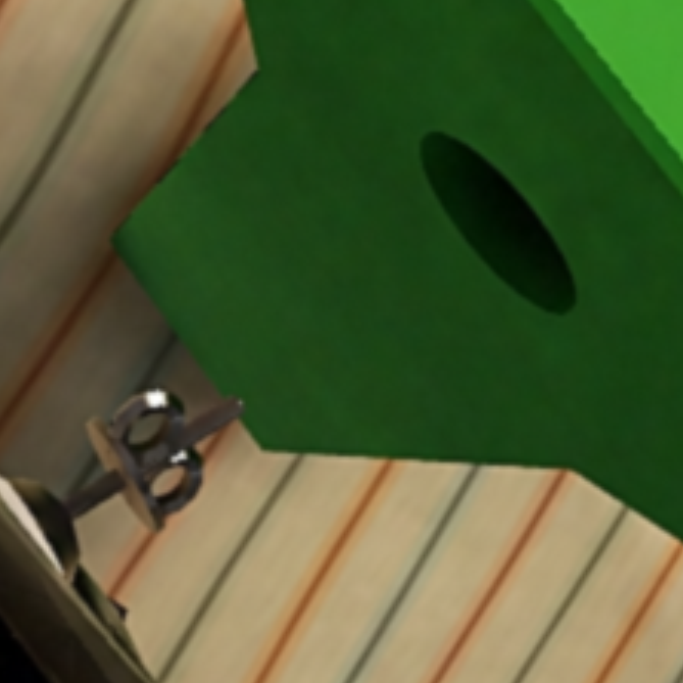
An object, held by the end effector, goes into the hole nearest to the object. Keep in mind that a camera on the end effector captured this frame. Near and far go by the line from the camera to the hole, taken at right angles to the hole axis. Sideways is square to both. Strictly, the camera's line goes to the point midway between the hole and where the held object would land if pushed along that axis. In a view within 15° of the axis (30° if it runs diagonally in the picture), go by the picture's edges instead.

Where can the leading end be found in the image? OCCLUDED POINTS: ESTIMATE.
(243, 400)
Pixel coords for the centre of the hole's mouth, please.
(495, 223)
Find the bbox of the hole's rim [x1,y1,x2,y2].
[420, 131, 576, 313]
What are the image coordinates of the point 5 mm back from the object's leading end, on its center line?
(132, 470)
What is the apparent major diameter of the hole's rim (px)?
227
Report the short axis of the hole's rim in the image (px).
72
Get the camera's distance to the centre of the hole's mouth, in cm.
8.8 cm
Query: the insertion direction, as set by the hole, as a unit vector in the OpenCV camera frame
[0.81, -0.56, 0.17]
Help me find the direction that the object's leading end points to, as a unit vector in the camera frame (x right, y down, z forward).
[0.86, -0.49, 0.17]
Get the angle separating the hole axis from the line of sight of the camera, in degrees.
71
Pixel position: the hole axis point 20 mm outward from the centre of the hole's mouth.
(102, 519)
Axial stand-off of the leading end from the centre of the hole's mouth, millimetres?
13.5 mm
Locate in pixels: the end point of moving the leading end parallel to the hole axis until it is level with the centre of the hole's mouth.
(515, 196)
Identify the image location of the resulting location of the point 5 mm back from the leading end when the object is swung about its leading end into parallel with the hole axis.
(137, 480)
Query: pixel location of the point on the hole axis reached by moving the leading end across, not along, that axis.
(234, 419)
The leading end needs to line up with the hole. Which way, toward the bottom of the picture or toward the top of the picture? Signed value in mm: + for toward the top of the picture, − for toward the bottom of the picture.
-0.4
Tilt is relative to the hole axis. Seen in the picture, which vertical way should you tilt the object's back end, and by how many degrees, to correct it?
Down, 5°
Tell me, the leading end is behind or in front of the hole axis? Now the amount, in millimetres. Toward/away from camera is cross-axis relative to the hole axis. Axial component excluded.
3.9 mm in front
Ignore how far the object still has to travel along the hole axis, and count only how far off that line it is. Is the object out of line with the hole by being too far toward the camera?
Yes
